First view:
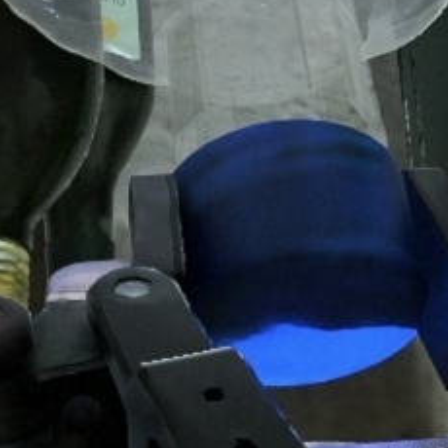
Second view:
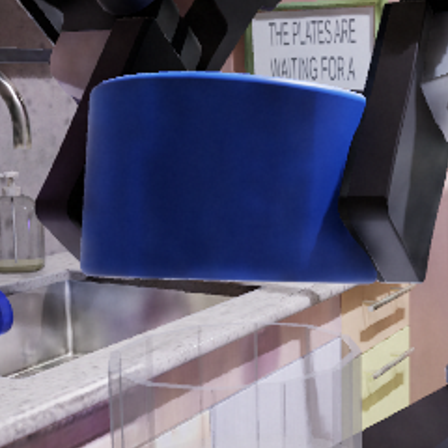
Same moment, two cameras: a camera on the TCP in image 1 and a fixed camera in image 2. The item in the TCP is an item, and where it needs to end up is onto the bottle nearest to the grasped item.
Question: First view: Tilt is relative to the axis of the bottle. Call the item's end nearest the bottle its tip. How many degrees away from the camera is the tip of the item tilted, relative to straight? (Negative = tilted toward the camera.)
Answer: 12°
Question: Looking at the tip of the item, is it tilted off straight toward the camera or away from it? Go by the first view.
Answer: Away
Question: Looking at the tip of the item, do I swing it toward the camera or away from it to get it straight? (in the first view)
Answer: Toward
